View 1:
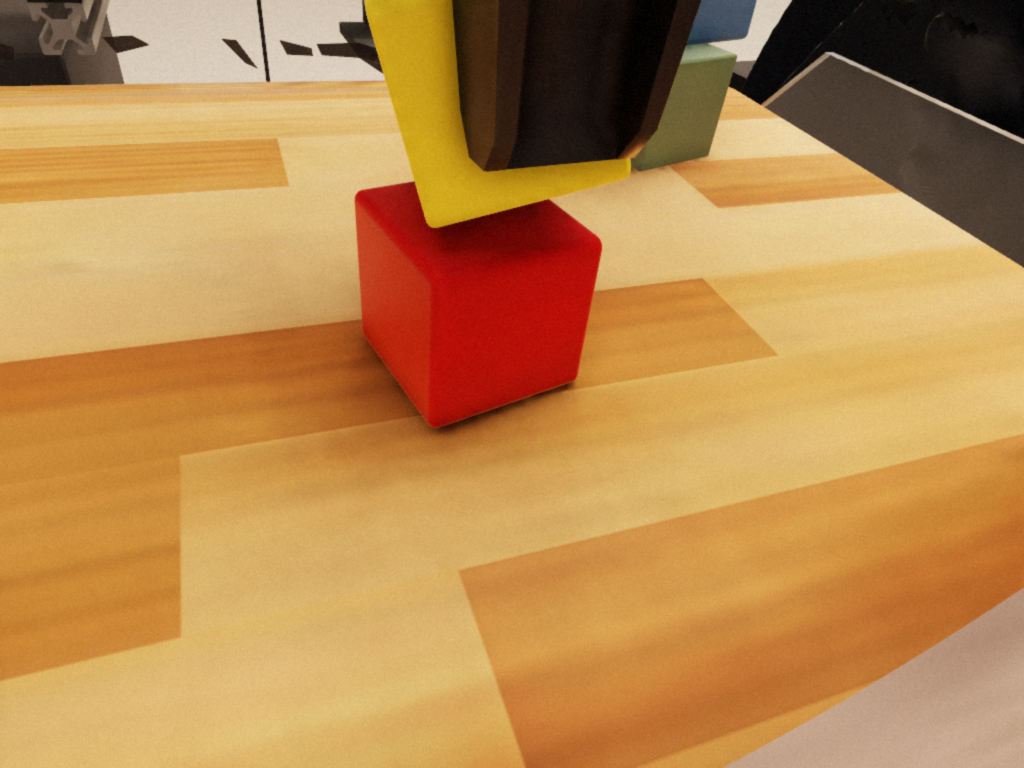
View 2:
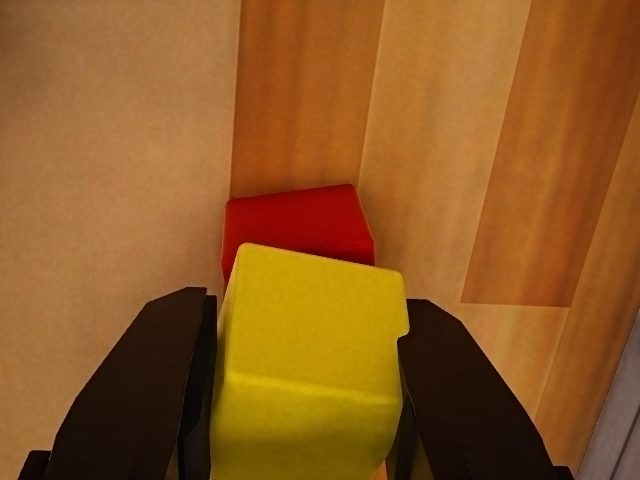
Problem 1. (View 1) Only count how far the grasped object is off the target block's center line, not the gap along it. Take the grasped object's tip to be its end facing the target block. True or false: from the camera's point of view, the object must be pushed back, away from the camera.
False

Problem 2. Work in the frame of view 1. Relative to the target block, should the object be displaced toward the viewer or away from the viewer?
Toward the viewer

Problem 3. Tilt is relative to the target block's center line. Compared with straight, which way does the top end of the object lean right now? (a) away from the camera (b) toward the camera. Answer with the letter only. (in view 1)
b

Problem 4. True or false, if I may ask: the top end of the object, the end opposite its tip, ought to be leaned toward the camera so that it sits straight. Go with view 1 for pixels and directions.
False

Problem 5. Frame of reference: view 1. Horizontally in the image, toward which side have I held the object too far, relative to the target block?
The right.

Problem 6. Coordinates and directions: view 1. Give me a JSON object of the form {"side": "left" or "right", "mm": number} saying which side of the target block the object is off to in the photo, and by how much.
{"side": "right", "mm": 4.8}

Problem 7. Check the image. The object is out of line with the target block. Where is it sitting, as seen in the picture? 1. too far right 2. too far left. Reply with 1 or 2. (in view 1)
1

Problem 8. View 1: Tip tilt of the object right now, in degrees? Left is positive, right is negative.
-15.2°

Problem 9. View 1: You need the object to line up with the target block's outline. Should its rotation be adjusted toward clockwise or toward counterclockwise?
It should be adjusted toward counterclockwise.
